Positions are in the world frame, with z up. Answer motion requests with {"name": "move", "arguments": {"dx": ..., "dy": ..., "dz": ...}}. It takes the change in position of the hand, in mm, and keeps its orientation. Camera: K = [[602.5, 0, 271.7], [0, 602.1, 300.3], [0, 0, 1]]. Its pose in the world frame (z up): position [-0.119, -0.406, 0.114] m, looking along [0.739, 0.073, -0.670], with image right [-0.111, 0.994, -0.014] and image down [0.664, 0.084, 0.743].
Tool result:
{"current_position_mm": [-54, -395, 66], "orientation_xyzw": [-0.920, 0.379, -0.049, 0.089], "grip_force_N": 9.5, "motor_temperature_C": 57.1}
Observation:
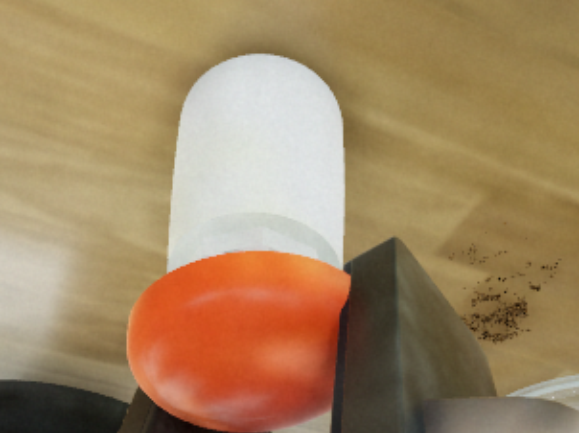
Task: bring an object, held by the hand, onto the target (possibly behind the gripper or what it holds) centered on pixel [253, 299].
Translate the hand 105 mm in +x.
{"name": "move", "arguments": {"dx": 105, "dy": 0, "dz": 0}}
